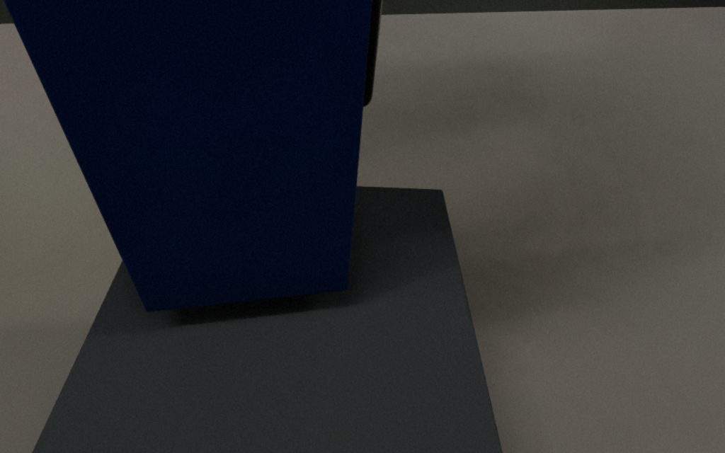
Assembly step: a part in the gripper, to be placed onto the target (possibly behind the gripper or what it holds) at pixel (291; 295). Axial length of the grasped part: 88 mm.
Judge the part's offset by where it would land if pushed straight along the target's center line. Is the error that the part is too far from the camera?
Yes
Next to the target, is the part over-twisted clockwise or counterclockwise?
counterclockwise
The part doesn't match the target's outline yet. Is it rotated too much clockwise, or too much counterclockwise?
It's rotated too much counterclockwise.
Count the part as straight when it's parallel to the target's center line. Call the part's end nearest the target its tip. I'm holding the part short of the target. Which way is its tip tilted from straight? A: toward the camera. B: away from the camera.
B
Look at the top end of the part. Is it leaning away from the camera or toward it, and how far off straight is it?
Toward the camera, 2 degrees
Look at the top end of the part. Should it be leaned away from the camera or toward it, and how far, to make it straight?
Away from the camera, 2 degrees
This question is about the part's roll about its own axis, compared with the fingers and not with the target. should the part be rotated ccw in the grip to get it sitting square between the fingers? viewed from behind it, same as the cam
no
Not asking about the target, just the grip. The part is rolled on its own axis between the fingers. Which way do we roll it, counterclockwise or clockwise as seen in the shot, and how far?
Clockwise, 9°
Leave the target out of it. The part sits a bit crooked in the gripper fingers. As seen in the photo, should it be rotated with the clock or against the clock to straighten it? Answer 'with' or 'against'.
with
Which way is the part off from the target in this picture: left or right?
left
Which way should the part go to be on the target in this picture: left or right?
right
